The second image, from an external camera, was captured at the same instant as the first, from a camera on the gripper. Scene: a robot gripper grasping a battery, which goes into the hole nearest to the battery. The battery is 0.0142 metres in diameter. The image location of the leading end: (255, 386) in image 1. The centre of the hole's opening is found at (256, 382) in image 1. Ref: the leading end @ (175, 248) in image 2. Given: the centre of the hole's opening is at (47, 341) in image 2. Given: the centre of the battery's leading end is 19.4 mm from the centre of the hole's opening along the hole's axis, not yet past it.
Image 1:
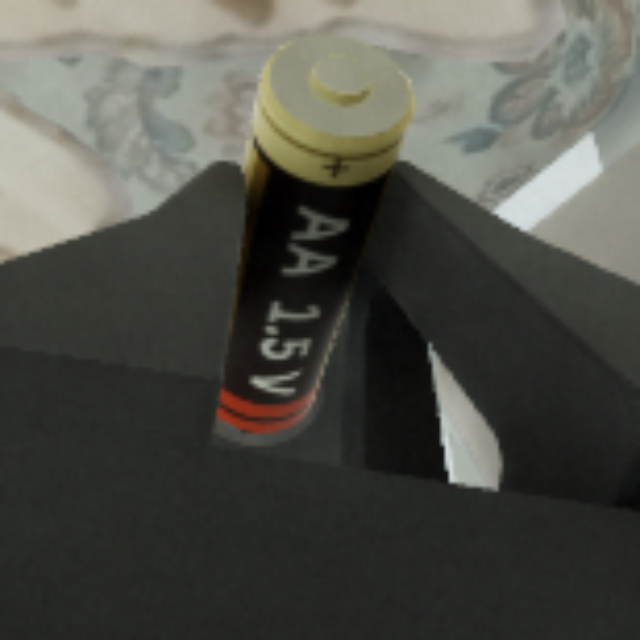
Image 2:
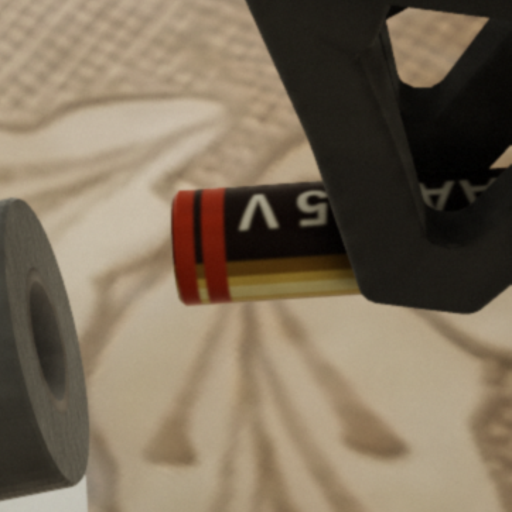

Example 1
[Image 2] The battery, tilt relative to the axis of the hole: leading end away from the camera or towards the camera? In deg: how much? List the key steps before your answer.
If it were straight, the battery would be seen about 79° from end-on
It's seen about 84° from end-on
Its back end leans 84 - 79 = 5° away from the camera, so its leading end points towards the camera
Final answer: Towards, 5°
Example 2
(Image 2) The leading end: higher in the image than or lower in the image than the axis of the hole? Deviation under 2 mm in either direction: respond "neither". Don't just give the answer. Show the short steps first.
Leading end at (175, 248), hole at (47, 341)
Gap along the axis ≈ 19.4 mm
Pushed straight in, it lands at (23, 281)
Its miss has a component of 63.3 px up in the image
Scale that way ≈ 8.07 px/mm
Offset = 63.3 / 8.07 = 7.8 mm
Final answer: Higher
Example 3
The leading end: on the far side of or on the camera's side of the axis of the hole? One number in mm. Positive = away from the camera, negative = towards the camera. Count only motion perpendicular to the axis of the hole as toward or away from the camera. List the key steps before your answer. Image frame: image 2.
Image 2: leading end at (175, 248), hole at (47, 341)
Image 1: leading end at (255, 386), hole at (256, 382)
Let g be the gap along the axis, d the offset away from image 2's camera, and s the offset downward in image 2
s ≈ -7.9 mm
In image 2 it looks 17.6 mm out along the axis: 0.98 g + 0.21 d = 17.6
In image 1 it looks 0.0 mm across the axis (right is positive): -0.77 d + 0.64 s = 0.0
Solving: g = 19.4 mm, d = -6.6 mm
Final answer: -6.6
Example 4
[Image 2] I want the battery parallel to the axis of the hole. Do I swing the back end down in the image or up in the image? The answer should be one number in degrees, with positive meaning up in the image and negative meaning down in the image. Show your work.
Leading end at (175, 248)
10 mm back along its center line: (257, 243)
If it were straight, that would be at (255, 232)
The difference has a component of 11.5 px down in the image
At about 8.21 px/mm, that's 11.5 / 8.21 = 1.4 mm
Its back end leans asin(1.4 / 10) = 8° that way, so its leading end points up in the image
Final answer: 8
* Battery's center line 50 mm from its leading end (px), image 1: (343, 74)
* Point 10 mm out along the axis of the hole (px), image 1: (263, 348)
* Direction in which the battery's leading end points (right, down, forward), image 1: [-0.16, 0.55, 0.82]
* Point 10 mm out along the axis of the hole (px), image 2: (125, 324)
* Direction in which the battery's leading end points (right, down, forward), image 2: [-0.98, 0.06, 0.18]
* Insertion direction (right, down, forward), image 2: [-0.94, 0.20, 0.26]
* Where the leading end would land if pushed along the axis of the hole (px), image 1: (240, 449)
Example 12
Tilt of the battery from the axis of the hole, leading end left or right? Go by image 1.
Left
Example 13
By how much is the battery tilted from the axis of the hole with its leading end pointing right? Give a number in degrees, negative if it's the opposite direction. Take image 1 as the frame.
-2
